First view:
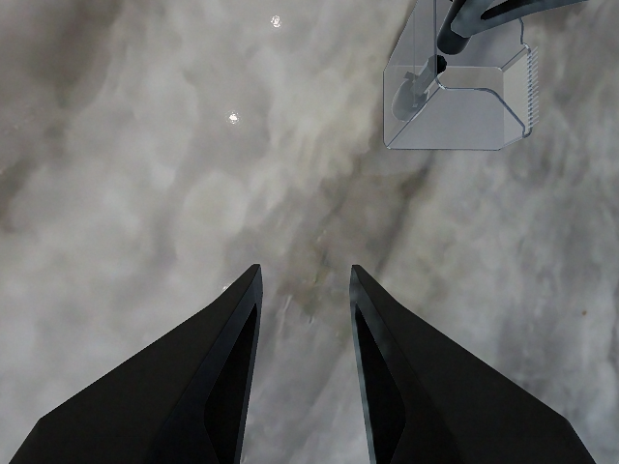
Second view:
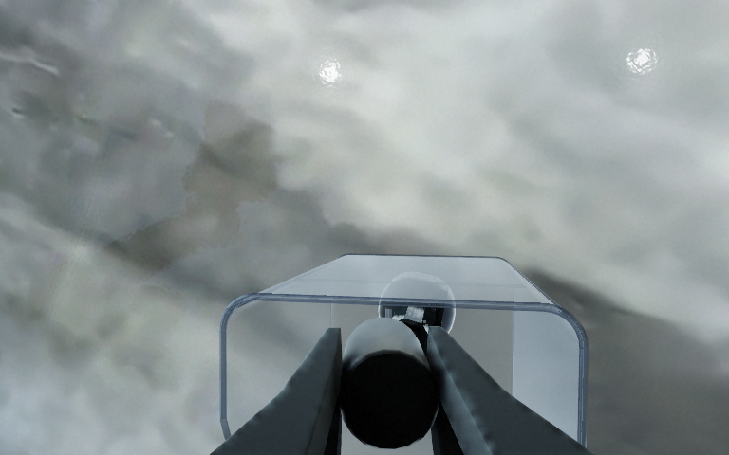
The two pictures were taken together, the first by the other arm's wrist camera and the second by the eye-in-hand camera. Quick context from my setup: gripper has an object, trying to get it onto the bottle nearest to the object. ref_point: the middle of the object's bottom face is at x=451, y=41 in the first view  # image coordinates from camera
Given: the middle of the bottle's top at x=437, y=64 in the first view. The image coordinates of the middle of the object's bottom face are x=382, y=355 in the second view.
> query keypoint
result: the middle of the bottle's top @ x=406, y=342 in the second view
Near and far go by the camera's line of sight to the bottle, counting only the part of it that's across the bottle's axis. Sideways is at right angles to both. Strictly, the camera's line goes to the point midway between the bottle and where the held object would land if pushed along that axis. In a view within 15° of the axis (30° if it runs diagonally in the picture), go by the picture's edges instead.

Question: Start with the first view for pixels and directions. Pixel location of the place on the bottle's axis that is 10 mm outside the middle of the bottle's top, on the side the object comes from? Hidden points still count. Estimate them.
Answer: x=443, y=56

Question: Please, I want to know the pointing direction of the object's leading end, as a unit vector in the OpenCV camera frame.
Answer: [0.08, 0.18, 0.98]

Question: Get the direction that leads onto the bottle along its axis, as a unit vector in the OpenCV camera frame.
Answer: [-0.02, 0.03, 1.00]

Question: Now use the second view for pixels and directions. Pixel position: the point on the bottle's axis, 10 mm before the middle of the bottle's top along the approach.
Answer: x=404, y=350

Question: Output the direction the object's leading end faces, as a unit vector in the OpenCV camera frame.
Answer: [0.01, 0.06, 1.00]

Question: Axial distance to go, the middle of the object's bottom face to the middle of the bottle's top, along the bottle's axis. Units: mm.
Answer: 32 mm

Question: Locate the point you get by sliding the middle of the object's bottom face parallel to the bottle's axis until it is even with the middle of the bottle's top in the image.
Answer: x=395, y=327

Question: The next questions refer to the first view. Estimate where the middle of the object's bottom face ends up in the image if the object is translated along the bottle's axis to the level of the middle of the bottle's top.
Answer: x=431, y=69

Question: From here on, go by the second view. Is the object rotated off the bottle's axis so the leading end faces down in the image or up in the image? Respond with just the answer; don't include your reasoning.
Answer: down

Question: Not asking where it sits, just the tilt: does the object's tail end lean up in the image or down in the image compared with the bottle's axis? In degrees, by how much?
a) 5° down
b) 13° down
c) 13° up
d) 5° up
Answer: d

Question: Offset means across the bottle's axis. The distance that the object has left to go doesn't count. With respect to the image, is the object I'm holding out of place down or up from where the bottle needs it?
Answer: up

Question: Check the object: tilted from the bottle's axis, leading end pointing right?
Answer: no

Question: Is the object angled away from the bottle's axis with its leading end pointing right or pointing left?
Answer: left

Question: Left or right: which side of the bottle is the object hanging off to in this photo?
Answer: left

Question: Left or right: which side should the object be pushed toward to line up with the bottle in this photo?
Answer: right

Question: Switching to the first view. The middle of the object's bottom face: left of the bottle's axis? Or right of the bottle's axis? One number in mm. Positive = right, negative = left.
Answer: -1

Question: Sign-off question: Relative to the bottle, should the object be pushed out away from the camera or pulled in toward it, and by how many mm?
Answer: Out away from the camera, 6 mm

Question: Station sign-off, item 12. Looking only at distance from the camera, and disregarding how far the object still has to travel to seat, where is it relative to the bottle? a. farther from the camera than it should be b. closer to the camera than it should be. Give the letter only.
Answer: b
